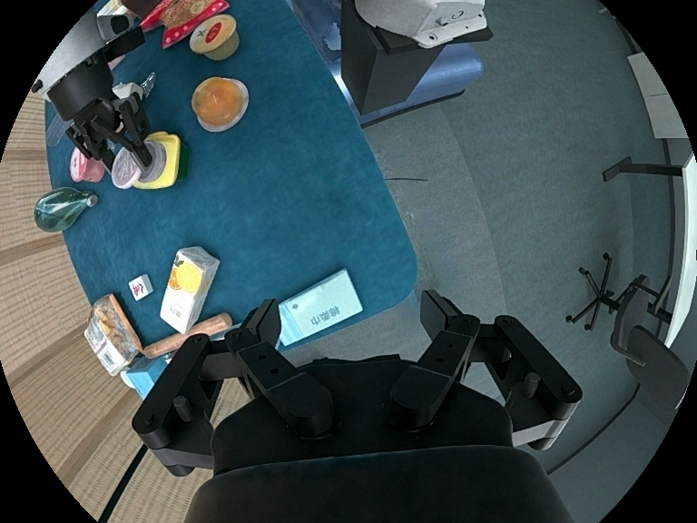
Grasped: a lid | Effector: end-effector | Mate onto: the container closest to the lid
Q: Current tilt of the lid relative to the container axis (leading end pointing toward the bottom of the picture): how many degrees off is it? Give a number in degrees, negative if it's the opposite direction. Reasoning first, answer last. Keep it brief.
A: Leading end at [129, 166]
10 mm back along its center line: [125, 164]
If it were straight, that would be at [124, 165]
The difference has a component of 1.6 px toward the top of the picture
At about 0.76 px/mm, that's 1.6 / 0.76 = 2.1 mm
Its back end leans asin(2.1 / 10) = 12° that way, so its leading end points toward the bottom of the picture
Final answer: 12

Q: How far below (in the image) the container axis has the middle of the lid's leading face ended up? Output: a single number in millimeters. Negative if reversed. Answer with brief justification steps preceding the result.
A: Leading end at [129, 166], container at [142, 160]
Gap along the axis ≈ 16.0 mm
Pushed straight on, it lands at [137, 166]
Its miss has a component of 6.5 px toward the bottom of the picture
Scale that way ≈ 0.72 px/mm
Offset = 6.5 / 0.72 = 9.0 mm
Final answer: 9.0

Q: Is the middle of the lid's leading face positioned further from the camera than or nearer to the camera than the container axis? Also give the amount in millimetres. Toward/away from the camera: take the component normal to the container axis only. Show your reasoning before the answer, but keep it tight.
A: Leading end at [129, 166], container at [142, 160]
Gap along the axis ≈ 16.0 mm
Pushed straight on, it lands at [137, 166]
Its miss has a component of 4.2 px further from the camera
Scale that way ≈ 0.44 px/mm
Offset = 4.2 / 0.44 = 9.5 mm
Final answer: 9.5 mm further

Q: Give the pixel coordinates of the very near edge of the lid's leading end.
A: [143, 167]

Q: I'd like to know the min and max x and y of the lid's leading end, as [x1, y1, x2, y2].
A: [116, 144, 145, 188]

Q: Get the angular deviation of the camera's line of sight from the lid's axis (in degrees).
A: 51

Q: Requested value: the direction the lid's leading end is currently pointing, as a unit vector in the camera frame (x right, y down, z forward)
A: [-0.05, -0.04, 1.00]

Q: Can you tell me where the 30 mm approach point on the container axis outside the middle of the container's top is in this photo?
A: [128, 159]
